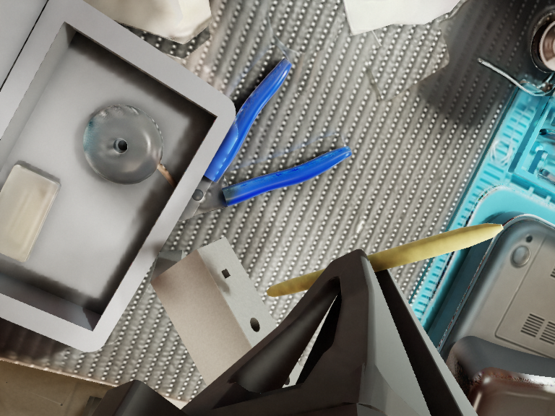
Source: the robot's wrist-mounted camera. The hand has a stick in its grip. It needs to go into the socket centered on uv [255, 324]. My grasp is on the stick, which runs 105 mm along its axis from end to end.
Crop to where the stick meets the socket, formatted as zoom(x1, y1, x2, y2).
zoom(180, 220, 350, 390)
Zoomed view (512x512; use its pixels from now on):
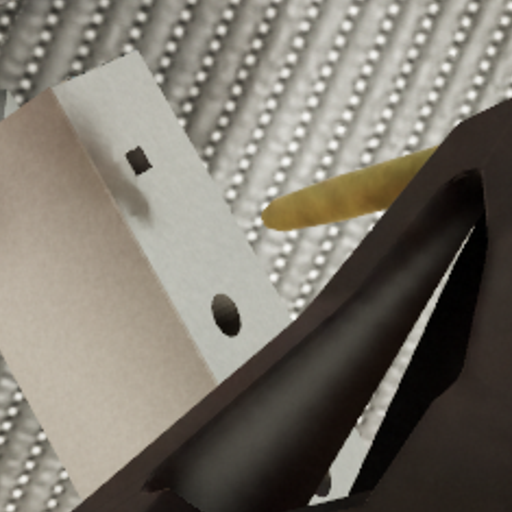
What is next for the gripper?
Tilt the stick's tail end 8° toward the top of the picture and 12° to the far side, pivoting on its leading end. Move the stick 10.7 mm toward the bottom of the picture and 8.6 mm to the far side. Then guide it straight in.
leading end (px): [268, 218]
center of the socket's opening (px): [226, 315]
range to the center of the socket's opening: 20.8 cm
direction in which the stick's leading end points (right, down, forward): [-0.62, 0.33, 0.72]
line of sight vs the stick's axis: 39°
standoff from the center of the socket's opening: 24.4 mm
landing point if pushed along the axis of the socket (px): [166, 271]
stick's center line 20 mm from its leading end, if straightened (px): [363, 169]
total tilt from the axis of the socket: 14°
